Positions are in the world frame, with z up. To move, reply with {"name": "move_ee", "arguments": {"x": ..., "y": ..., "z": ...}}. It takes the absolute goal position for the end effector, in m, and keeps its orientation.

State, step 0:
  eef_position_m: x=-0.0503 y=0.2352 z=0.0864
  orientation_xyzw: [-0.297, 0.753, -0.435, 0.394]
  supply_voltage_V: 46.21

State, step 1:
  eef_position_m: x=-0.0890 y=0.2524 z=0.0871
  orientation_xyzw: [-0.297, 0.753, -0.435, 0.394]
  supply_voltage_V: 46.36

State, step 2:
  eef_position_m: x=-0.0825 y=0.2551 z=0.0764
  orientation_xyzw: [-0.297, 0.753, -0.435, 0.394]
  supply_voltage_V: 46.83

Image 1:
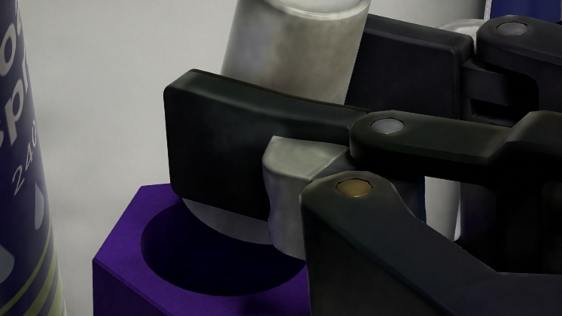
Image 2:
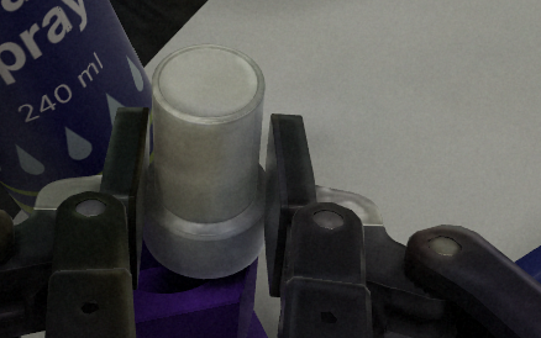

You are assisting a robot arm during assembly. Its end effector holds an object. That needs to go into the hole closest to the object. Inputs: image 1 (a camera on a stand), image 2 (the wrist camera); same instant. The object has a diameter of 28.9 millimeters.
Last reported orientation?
[-0.297, 0.753, -0.435, 0.394]
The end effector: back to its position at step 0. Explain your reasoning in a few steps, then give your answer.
Now at x=-0.0825 y=0.2551 z=0.0764
Move by x=0.0322 y=-0.0199 z=0.0100
x: -0.0825 + 0.0322 = -0.0503
y: 0.2551 - 0.0199 = 0.2352
z: 0.0764 + 0.0100 = 0.0864
Final answer: {"name": "move_ee", "arguments": {"x": -0.0503, "y": 0.2352, "z": 0.0864}}
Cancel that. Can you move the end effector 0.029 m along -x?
{"name": "move_ee", "arguments": {"x": -0.1115, "y": 0.2551, "z": 0.0764}}
